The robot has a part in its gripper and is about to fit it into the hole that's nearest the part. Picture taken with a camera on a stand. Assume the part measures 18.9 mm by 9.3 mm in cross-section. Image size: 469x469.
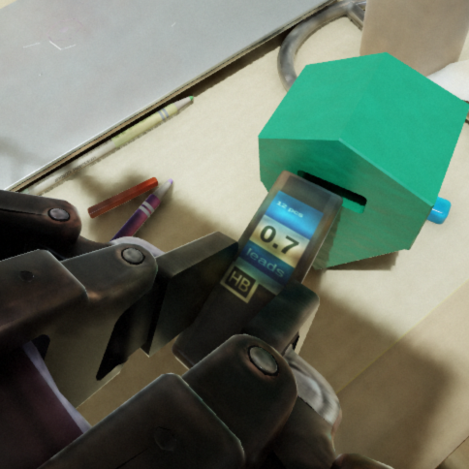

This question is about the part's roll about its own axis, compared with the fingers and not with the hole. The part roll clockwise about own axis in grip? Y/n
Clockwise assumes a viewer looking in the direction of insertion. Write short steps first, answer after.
Across its leading end, its midline runs from (282, 173) to (342, 203)
Square in the fingers, that would run from (282, 175) to (343, 202)
So it's rolled about 5° clockwise
=> yes

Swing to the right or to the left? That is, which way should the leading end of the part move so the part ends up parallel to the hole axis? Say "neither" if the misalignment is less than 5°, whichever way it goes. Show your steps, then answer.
Leading end at (311, 188)
50 mm back along its center line: (232, 326)
If it were straight, that would be at (234, 327)
The difference has a component of 2.7 px to the left
At about 4.35 px/mm, that's 2.7 / 4.35 = 0.6 mm
Its rear end leans asin(0.6 / 50) = 1° that way, so its leading end points to the right
=> neither

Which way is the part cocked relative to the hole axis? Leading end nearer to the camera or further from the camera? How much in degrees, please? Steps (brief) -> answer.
If it were straight, the part would be seen about 60° from end-on
It's seen about 60° from end-on
Its rear end leans 60 - 60 = 0°
=> 0°

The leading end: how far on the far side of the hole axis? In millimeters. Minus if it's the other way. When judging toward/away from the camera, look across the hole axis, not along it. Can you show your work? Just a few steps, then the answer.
Leading end at (311, 188), hole at (329, 191)
Gap along the axis ≈ 0.8 mm
Pushed straight in, it lands at (312, 186)
Its miss has a component of 3.3 px further from the camera
Scale that way ≈ 1.59 px/mm
Offset = 3.3 / 1.59 = 2.1 mm
=> 2.1

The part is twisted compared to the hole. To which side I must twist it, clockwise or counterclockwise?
Counterclockwise

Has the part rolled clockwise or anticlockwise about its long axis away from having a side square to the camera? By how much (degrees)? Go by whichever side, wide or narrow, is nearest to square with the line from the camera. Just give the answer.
anticlockwise, 6°
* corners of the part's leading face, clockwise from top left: (283, 166), (345, 196), (340, 210), (281, 180)
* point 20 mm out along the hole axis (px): (302, 243)
